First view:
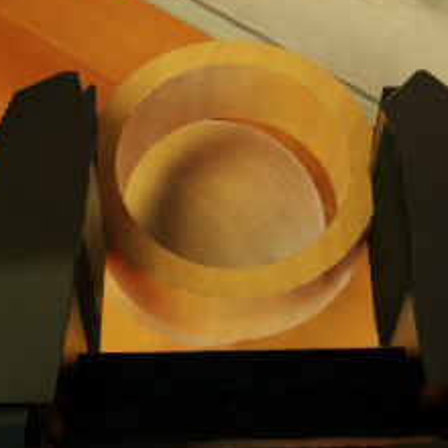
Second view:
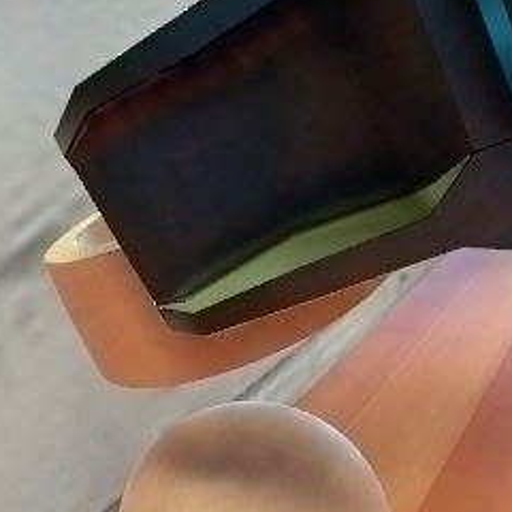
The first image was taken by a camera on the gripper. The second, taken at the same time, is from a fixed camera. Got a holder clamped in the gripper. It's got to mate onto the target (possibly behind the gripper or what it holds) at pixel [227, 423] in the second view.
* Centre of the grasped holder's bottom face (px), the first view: [230, 209]
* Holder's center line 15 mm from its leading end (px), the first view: [232, 161]
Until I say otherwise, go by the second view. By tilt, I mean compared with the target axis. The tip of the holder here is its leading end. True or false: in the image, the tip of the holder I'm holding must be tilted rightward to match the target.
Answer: False
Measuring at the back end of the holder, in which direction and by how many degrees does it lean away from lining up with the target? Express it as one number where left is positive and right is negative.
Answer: +13°
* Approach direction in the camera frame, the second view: [0.08, 0.91, 0.41]
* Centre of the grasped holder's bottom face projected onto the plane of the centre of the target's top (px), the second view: [262, 407]
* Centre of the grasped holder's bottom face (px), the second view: [244, 296]
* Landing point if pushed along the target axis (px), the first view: [226, 231]
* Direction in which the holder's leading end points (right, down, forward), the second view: [0.31, 0.85, 0.43]
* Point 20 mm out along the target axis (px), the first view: [210, 173]
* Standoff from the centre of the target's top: 16.1 mm
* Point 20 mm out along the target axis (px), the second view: [201, 280]
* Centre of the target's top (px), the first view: [207, 204]
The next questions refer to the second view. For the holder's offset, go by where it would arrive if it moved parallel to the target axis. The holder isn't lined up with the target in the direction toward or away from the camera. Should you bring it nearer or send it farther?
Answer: Nearer
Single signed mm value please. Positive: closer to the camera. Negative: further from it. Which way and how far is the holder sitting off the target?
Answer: -2.5
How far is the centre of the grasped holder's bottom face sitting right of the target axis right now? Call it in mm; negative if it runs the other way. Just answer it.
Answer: 4.9
